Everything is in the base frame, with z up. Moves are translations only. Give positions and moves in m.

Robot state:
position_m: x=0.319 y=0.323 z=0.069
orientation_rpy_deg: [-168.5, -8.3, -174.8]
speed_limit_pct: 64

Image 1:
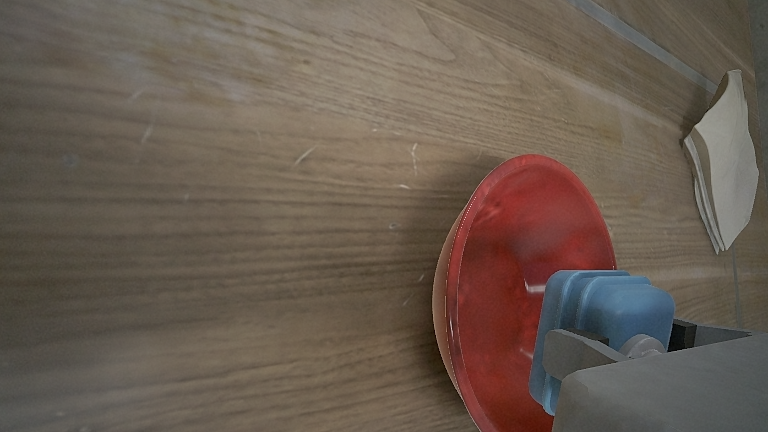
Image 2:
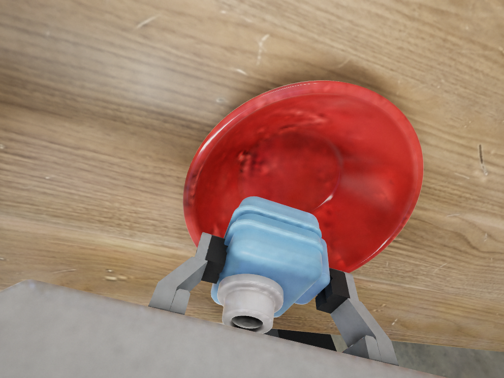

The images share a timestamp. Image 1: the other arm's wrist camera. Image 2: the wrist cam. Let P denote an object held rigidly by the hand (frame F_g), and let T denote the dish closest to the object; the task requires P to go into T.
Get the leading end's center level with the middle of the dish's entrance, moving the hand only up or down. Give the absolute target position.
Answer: x=0.319 y=0.323 z=0.045
